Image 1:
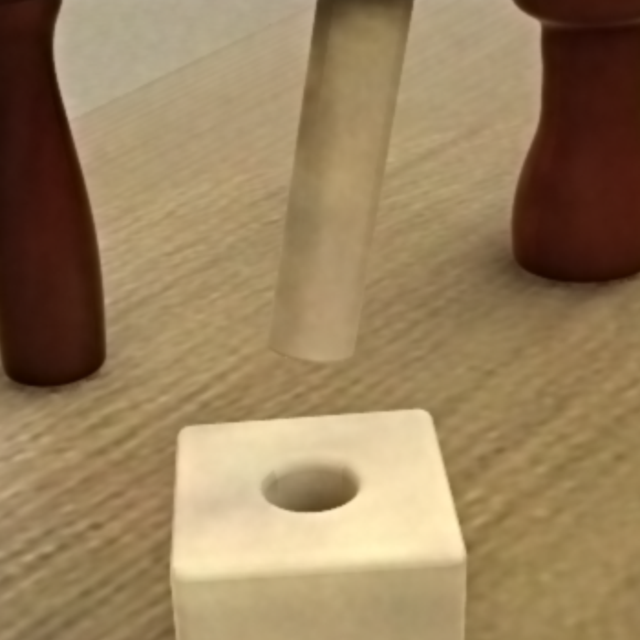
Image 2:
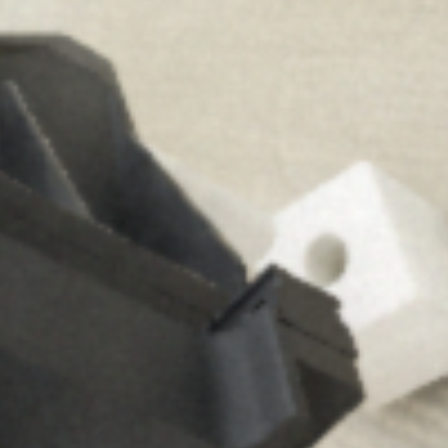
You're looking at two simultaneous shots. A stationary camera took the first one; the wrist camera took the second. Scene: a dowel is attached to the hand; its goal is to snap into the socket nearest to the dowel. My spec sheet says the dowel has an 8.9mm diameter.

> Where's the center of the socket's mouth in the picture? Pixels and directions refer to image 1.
(310,482)

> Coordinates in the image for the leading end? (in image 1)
(309,350)

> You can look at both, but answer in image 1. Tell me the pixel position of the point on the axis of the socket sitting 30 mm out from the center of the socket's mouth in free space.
(301,214)

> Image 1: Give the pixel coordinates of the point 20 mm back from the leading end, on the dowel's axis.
(340,153)

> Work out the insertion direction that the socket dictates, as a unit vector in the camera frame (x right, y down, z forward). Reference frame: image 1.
[0.14, 0.81, 0.57]

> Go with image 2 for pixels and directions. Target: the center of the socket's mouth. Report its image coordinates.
(323,258)

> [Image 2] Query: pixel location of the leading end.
(261,240)

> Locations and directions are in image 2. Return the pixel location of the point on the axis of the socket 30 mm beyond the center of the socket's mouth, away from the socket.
(219,196)

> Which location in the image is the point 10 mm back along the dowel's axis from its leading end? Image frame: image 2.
(218,215)

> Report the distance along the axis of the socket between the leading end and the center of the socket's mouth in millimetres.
13.5 mm

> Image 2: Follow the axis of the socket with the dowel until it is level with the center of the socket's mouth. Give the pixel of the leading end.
(305,266)

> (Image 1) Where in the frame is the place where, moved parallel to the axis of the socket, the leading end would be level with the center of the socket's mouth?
(313,462)

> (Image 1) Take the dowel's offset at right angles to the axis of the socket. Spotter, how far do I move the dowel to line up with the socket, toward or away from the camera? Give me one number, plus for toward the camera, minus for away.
+4.1 mm

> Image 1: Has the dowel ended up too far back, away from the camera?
Yes

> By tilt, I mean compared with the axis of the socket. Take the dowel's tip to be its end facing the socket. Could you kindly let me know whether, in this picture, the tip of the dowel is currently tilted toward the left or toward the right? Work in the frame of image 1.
The tip is tilted toward the left.

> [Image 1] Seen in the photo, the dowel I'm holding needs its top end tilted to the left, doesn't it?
Yes

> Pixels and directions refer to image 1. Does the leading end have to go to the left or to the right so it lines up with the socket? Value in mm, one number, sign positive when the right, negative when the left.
-0.4

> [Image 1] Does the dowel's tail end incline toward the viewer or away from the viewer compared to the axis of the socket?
Away

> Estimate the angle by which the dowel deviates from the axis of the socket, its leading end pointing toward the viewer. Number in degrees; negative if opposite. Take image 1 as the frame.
10
